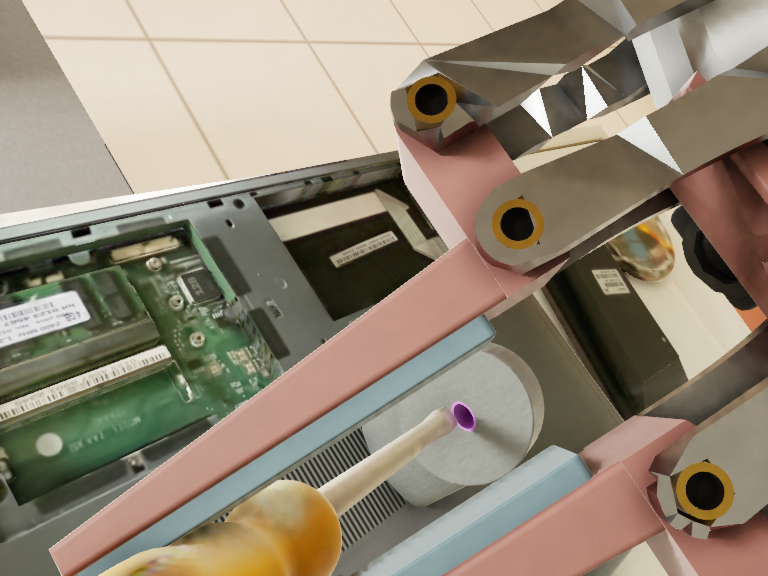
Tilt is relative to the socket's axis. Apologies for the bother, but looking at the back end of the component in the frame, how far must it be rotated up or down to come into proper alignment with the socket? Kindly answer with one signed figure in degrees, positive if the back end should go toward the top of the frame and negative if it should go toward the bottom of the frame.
-2°
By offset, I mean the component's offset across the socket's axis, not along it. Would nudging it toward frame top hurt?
Yes
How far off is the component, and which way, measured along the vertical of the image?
0.9 mm toward the top
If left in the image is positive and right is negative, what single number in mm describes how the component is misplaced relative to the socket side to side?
+3.3 mm
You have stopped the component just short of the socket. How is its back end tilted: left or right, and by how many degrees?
Right, 4°
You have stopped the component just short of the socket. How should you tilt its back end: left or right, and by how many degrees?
Left, 4°
